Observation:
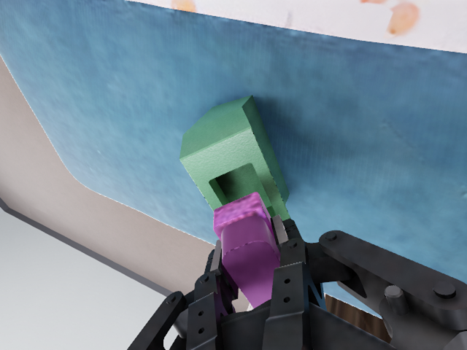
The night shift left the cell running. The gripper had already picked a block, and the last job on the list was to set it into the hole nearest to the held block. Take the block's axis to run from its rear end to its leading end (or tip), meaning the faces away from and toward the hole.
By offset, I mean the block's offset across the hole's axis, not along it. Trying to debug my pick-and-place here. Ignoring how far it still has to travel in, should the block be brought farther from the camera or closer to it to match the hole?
Closer
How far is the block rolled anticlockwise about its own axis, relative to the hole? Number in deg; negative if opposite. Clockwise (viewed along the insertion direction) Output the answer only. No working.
1
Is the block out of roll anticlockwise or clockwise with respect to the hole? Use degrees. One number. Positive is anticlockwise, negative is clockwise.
1
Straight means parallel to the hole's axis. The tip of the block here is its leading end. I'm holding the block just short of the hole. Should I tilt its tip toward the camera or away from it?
Toward the camera.
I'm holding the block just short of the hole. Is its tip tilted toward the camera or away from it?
Away from the camera.
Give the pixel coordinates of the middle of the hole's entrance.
(246, 203)
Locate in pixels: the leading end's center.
(253, 234)
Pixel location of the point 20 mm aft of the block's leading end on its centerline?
(257, 254)
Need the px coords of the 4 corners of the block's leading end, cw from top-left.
(212, 210), (257, 190), (290, 255), (251, 270)
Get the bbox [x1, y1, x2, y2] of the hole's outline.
[207, 161, 280, 238]
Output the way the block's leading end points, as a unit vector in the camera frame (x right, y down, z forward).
[-0.05, -0.46, 0.89]
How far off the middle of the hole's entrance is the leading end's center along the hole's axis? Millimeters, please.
28 mm
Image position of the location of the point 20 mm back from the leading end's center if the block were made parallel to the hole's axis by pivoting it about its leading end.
(259, 256)
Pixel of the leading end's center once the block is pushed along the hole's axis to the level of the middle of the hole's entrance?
(247, 209)
